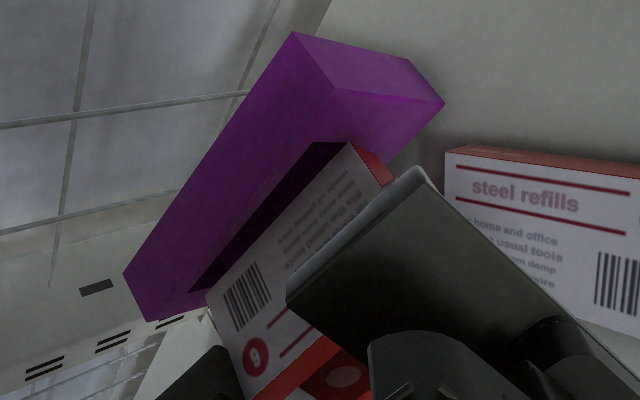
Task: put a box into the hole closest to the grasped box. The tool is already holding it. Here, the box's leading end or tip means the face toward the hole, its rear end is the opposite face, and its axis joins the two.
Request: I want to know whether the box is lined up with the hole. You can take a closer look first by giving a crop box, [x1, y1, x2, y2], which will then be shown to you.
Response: [120, 40, 480, 400]
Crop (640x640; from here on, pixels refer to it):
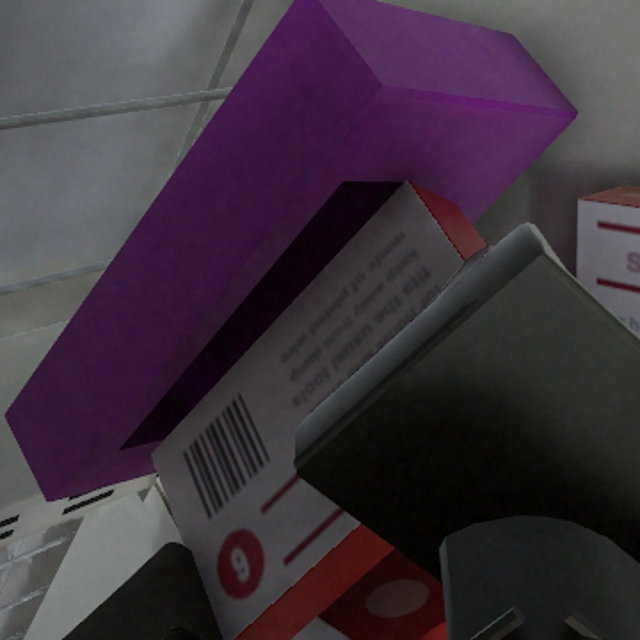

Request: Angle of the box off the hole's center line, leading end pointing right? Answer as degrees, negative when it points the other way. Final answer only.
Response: 4.3

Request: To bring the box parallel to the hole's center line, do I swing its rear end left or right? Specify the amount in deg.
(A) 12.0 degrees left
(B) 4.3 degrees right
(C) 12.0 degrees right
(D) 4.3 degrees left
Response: B

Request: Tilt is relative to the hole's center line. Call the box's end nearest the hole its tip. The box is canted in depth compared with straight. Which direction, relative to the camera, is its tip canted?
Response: Away from the camera

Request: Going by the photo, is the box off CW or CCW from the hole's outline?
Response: It's off 9.9° CW.

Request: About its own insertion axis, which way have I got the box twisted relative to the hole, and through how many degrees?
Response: Clockwise, through 9.9 degrees.

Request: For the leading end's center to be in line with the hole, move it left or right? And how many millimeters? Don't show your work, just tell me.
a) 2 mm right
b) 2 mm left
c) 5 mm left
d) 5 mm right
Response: c

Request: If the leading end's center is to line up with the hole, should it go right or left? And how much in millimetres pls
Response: left, 5 mm

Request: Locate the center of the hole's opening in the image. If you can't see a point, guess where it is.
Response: (254, 326)

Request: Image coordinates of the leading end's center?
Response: (296, 334)

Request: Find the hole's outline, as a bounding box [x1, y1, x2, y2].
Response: [117, 181, 412, 451]

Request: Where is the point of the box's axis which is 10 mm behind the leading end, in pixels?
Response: (321, 380)

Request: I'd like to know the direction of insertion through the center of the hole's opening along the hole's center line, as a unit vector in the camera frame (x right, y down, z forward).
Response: [-0.53, -0.77, 0.35]

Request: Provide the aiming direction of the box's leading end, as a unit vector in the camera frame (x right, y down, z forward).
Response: [-0.41, -0.70, 0.58]

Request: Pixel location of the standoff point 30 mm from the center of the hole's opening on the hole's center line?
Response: (350, 481)

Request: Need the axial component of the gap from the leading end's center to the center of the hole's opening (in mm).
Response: 5 mm

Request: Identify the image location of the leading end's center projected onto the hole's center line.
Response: (269, 350)

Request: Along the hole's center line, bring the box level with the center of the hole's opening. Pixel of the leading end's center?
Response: (281, 310)
